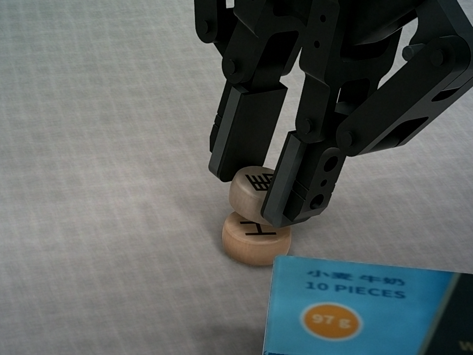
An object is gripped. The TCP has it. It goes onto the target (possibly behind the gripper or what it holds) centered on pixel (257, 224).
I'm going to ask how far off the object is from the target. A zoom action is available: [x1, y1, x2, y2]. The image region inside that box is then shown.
[190, 170, 320, 300]
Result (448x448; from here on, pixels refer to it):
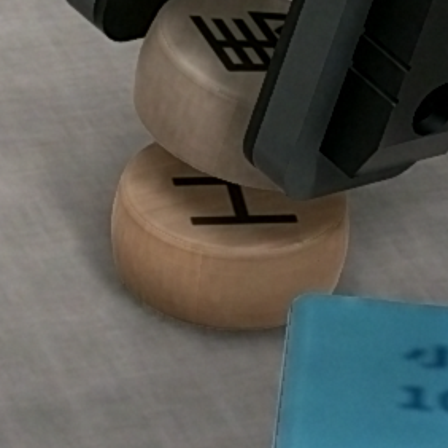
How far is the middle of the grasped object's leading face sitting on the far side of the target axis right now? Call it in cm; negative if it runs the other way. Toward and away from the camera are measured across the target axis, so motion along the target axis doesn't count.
+0.5
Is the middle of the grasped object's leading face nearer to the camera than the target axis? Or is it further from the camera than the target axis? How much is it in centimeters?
0.5 cm further
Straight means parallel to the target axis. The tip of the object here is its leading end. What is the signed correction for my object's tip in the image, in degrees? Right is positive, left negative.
12°
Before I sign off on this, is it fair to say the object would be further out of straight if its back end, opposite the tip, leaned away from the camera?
Yes
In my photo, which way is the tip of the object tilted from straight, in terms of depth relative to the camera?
Toward the camera
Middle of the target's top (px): (233,186)
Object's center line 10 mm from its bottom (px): (266,50)
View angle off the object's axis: 60°
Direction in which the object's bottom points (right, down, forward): [-0.27, 0.83, 0.49]
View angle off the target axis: 56°
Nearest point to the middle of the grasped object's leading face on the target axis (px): (237,153)
